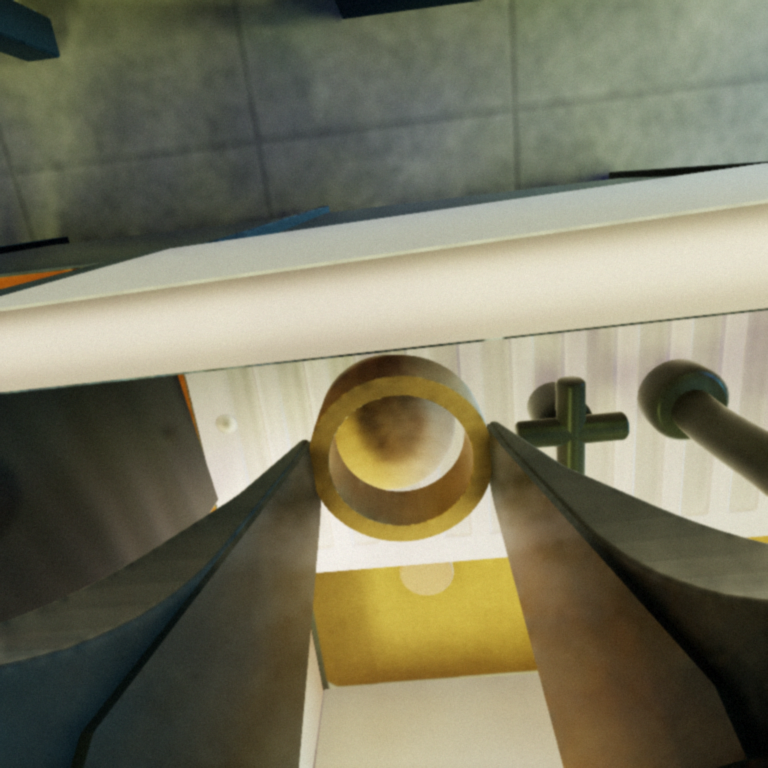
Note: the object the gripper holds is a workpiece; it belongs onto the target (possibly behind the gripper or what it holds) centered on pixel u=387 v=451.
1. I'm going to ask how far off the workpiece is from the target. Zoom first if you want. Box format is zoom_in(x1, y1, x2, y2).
zoom_in(270, 340, 530, 600)
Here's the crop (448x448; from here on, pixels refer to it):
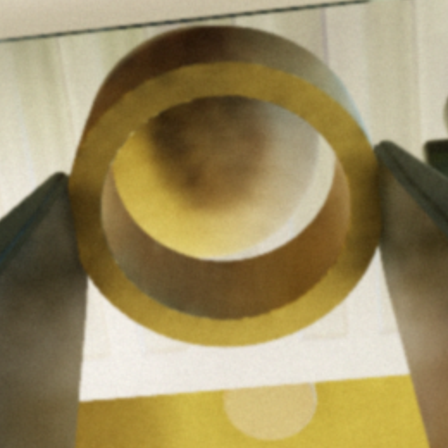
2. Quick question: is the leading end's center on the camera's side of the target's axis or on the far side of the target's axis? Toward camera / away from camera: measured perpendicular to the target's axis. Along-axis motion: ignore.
Camera's side
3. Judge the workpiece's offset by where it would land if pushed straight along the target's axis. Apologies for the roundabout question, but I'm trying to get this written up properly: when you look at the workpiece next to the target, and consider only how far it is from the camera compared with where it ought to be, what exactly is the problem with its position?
It's too close to the camera
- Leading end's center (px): (223, 162)
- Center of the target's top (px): (201, 191)
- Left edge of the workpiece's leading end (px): (80, 163)
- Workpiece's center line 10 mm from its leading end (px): (225, 193)
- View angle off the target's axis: 26°
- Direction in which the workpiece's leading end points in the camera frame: [0.01, -0.33, 0.94]
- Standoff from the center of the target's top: 9.8 mm
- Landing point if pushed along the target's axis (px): (222, 135)
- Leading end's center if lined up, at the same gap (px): (201, 221)
